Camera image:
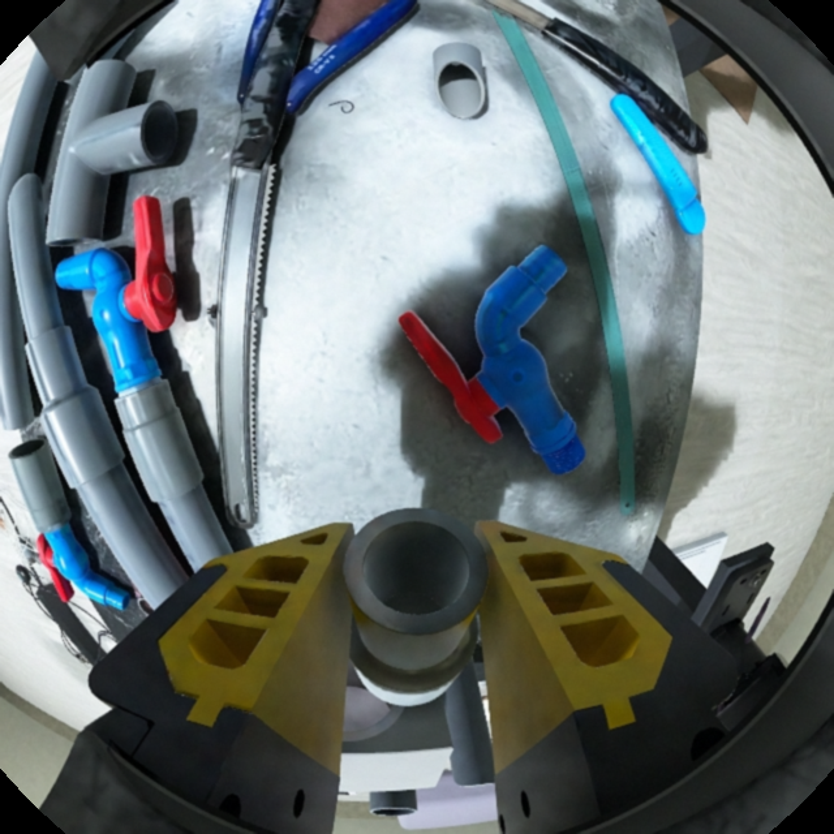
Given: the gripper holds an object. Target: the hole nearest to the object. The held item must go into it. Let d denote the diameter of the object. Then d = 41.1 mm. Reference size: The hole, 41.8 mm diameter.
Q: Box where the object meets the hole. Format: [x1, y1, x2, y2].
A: [200, 360, 630, 790]
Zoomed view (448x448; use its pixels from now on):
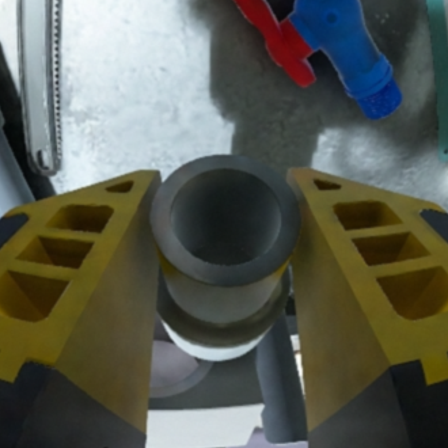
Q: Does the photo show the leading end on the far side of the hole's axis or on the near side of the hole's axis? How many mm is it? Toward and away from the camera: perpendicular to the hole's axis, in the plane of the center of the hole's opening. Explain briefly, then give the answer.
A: Leading end at (216, 310), hole at (150, 340)
Gap along the axis ≈ 10.1 mm
Pushed straight in, it lands at (214, 323)
Its miss has a component of 18.9 px to the far side
Scale that way ≈ 2.03 px/mm
Offset = 18.9 / 2.03 = 9.3 mm
Final answer: Far side, 9.3 mm
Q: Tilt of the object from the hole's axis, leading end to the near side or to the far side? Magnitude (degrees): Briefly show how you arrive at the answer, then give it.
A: If it were straight, the object would be seen about 35° from end-on
It's seen about 13° from end-on
Its rear end leans 35 - 13 = 22° to the near side, so its leading end points to the far side
Final answer: Far side, 22 deg
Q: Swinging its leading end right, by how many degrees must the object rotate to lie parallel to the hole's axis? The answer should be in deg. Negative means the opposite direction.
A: -3
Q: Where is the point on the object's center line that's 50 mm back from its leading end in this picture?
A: (220, 269)
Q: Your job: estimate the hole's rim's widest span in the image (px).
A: 109 px
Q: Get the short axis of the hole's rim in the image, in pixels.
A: 87 px
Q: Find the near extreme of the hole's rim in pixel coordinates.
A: (147, 387)
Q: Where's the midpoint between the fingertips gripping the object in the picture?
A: (224, 186)
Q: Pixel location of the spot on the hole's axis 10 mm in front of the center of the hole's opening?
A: (148, 327)
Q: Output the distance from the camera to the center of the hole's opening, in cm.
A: 16.3 cm
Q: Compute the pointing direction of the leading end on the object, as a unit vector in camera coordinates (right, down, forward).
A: [-0.05, 0.76, 0.64]
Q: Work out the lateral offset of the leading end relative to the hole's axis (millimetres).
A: 26.7 mm
